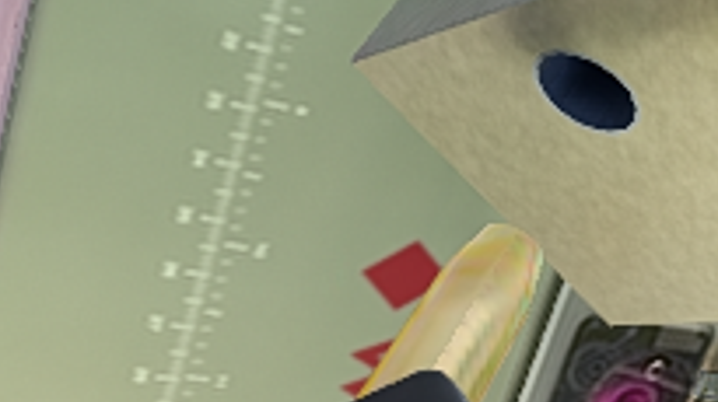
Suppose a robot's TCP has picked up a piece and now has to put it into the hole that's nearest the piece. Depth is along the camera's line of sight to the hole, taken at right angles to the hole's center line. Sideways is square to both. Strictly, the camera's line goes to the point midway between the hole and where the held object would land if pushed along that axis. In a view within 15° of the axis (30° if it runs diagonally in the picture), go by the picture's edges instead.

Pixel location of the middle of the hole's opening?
(586, 93)
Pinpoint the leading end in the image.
(517, 238)
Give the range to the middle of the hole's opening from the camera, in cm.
12.1 cm
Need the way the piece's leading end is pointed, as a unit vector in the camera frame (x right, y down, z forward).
[0.42, -0.74, 0.53]
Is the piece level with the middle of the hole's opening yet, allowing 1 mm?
No
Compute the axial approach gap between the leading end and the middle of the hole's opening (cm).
1.46
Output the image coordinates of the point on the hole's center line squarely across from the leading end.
(510, 208)
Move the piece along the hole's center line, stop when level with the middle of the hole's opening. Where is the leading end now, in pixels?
(590, 125)
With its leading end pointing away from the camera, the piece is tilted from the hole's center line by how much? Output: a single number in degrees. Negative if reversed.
3
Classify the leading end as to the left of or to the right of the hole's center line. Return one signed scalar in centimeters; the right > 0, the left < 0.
0.20
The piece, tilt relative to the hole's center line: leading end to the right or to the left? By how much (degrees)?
1° left
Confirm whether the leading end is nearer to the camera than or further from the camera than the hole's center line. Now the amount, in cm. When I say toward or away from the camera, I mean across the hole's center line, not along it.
0.43 cm further
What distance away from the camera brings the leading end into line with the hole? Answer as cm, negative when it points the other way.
-0.43
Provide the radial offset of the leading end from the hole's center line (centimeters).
0.48
